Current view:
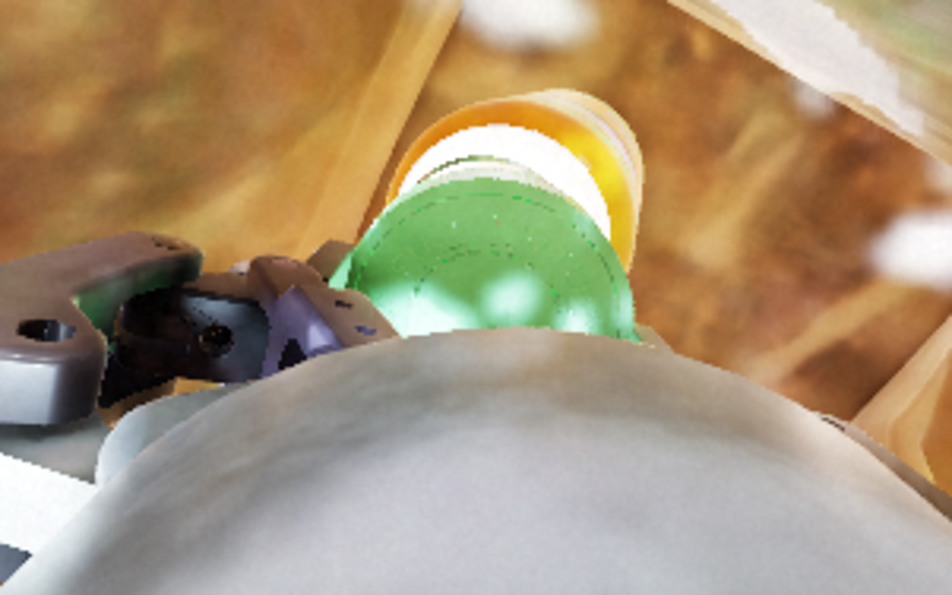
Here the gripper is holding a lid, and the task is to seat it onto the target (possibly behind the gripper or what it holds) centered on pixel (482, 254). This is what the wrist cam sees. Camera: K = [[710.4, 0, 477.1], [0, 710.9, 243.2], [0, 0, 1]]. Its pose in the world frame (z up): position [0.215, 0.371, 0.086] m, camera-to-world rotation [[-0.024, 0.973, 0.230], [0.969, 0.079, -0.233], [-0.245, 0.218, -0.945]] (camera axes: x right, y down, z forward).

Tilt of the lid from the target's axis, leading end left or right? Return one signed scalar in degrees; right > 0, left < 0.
-13
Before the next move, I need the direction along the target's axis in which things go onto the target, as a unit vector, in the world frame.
[0.00, 0.00, -1.00]
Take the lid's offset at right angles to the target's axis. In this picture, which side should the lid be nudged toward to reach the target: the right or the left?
It should be nudged toward the left.
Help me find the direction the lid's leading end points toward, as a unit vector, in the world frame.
[-0.01, -0.23, -0.97]
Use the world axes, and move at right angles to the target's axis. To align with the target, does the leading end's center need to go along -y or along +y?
-y
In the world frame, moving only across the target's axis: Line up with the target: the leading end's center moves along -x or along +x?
-x
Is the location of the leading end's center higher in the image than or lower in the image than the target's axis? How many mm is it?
lower, 4 mm
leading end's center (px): (485, 301)
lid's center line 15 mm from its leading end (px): (484, 322)
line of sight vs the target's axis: 19°
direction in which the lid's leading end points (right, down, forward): [0.01, -0.24, 0.97]
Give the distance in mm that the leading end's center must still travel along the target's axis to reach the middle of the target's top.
Hard to tell at this size: roughly 18 to 41 mm. A closer look would settle it.
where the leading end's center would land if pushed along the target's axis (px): (510, 269)
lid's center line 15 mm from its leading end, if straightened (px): (470, 320)
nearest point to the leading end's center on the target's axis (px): (452, 284)
